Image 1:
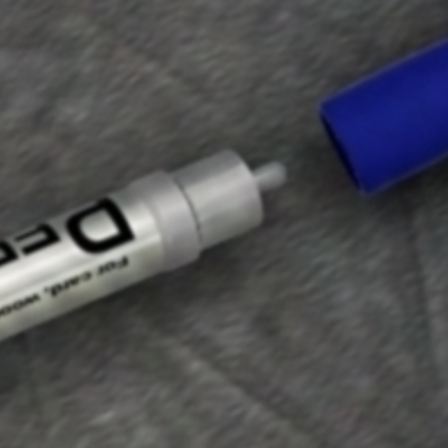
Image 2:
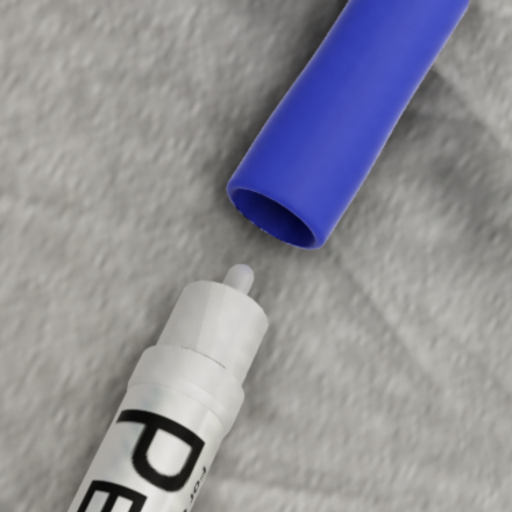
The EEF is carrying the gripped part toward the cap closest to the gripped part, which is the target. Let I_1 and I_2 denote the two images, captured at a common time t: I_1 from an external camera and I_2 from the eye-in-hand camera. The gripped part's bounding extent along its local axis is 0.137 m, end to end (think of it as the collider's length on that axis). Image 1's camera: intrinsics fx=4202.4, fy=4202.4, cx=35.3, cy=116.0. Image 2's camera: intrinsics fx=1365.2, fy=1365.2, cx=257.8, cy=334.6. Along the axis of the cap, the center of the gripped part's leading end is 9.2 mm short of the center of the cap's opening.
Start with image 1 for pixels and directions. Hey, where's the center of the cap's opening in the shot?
(340, 150)
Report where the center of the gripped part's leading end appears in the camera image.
(285, 169)
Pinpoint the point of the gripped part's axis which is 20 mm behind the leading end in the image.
(173, 217)
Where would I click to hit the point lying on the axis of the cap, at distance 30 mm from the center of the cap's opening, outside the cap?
(170, 238)
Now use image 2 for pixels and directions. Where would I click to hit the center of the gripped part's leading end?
(245, 266)
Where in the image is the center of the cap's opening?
(273, 218)
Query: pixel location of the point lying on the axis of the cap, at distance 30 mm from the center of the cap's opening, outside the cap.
(163, 390)
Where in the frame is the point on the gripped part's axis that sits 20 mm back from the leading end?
(191, 381)
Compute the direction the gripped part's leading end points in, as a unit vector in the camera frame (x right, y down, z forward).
[0.36, -0.80, 0.48]
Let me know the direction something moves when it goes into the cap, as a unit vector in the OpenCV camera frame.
[0.51, -0.83, 0.24]
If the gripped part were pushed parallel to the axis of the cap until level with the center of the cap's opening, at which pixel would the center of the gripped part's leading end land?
(278, 214)
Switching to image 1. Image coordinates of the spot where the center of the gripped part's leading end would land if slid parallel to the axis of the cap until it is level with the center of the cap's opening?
(337, 142)
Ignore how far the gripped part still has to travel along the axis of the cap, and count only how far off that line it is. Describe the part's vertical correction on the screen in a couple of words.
Move it down
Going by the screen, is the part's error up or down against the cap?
The error is up on the screen.
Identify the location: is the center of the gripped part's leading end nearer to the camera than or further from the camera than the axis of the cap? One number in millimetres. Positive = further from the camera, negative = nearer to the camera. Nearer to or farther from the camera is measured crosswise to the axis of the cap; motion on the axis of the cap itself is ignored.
-2.5
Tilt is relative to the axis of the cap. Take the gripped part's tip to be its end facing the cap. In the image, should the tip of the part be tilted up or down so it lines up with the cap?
up
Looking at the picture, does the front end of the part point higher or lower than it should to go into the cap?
lower
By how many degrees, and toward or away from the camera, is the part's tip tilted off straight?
16 degrees, away from the camera.
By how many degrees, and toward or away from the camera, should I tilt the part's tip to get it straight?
16 degrees, toward the camera.
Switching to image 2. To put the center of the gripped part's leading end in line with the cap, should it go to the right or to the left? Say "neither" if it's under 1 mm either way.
neither
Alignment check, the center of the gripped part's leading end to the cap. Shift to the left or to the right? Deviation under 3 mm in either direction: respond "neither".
neither
